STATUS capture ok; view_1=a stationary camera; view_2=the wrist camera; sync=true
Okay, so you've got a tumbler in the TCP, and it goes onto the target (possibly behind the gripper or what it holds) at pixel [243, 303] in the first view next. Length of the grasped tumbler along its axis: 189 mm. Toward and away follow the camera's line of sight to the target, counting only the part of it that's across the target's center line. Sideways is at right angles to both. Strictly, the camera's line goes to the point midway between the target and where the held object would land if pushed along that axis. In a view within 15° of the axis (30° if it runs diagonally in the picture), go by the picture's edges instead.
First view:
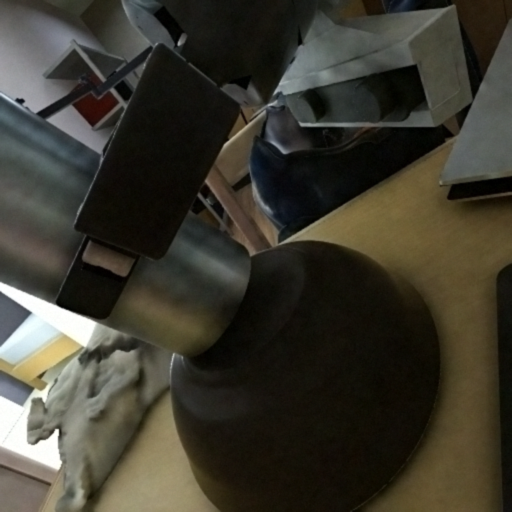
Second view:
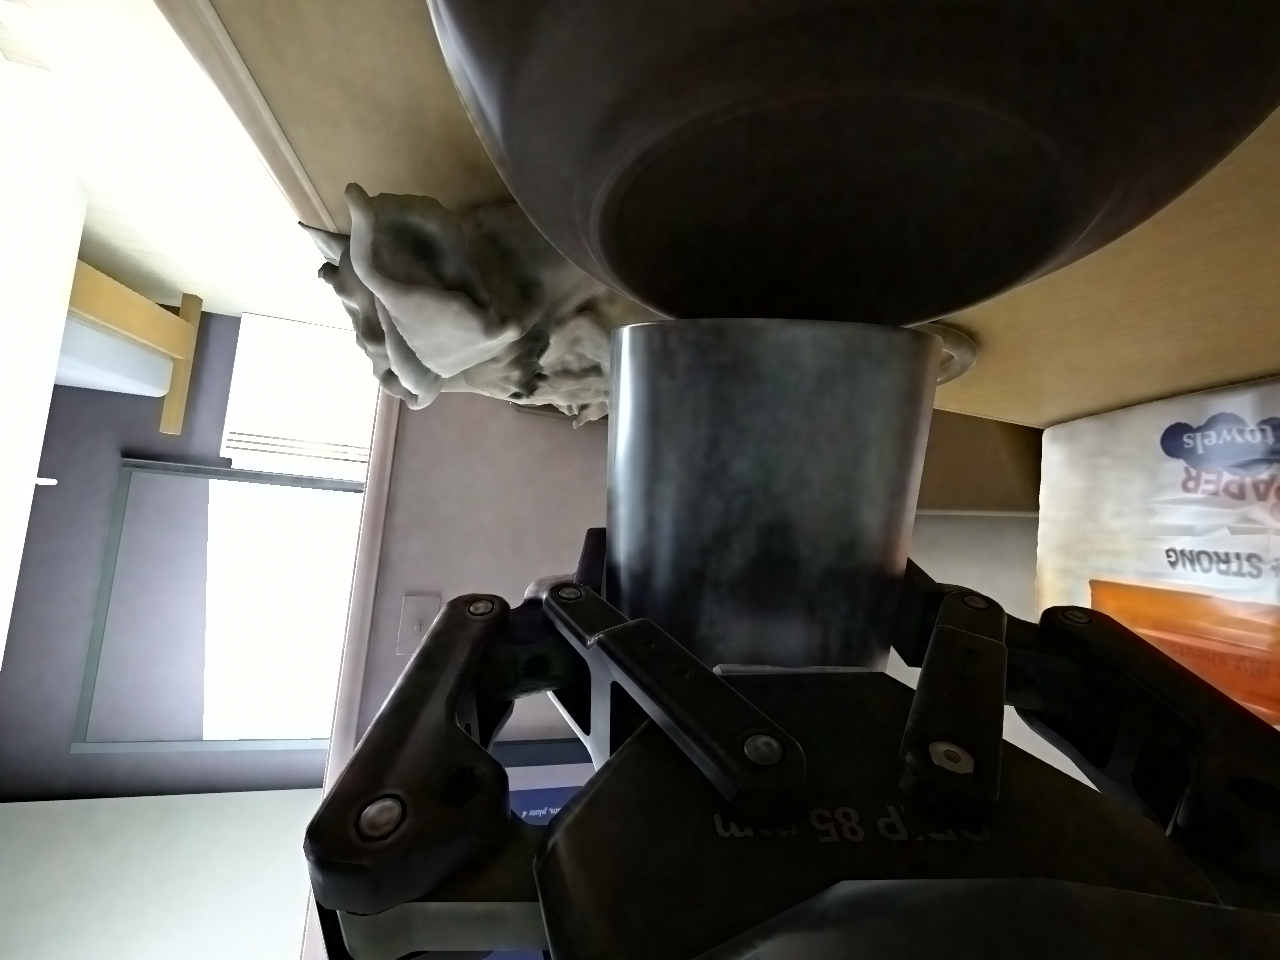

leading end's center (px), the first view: (211, 296)
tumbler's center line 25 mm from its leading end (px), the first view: (178, 279)
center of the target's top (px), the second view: (808, 249)
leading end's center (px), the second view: (765, 338)
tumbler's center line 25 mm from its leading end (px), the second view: (757, 434)
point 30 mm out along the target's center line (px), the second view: (798, 373)
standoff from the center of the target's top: 17 mm
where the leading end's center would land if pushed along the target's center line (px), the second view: (770, 275)
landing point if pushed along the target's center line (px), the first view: (226, 312)
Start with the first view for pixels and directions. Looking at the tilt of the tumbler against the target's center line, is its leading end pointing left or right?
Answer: right
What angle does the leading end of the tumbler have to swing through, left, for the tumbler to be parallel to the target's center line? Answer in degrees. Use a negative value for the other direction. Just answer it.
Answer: +15
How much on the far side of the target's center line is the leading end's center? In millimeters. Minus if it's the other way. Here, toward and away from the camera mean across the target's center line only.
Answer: +8
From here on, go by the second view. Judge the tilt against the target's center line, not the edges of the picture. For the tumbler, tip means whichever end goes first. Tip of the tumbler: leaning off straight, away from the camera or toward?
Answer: Toward
